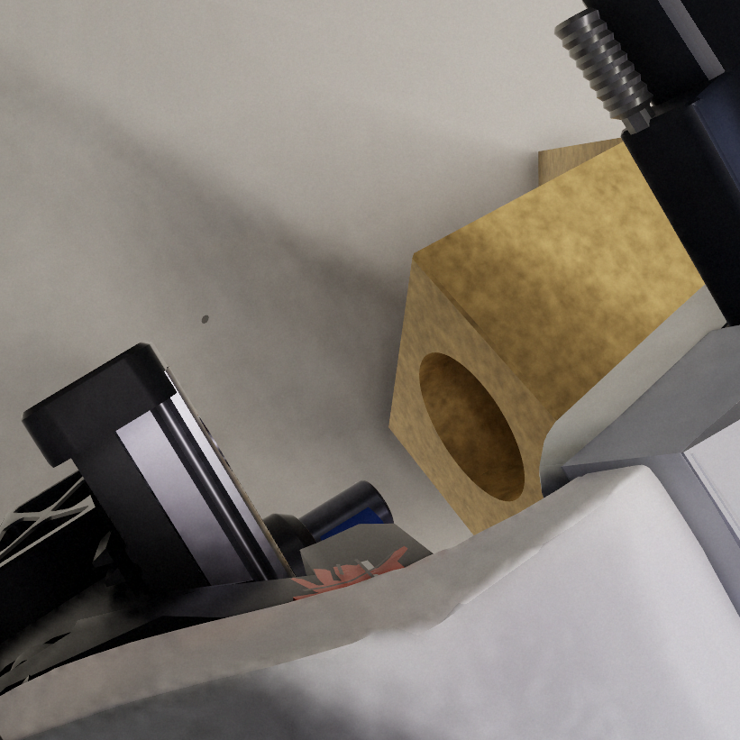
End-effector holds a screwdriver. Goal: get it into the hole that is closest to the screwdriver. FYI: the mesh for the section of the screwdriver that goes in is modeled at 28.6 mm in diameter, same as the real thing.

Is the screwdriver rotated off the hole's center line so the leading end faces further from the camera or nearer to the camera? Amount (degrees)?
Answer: 1 degree further
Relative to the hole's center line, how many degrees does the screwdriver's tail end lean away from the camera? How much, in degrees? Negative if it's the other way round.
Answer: -1
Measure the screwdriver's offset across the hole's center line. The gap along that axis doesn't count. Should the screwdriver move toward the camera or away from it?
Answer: toward
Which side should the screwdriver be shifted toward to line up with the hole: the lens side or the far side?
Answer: the lens side
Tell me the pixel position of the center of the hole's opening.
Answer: (469, 427)
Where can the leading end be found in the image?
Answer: (377, 504)
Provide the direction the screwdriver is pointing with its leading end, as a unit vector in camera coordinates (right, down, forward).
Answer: [0.84, -0.48, 0.27]
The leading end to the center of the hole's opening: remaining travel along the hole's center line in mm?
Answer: 21.8 mm
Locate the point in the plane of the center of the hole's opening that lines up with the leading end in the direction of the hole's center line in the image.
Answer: (475, 444)
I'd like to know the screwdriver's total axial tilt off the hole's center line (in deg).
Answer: 1
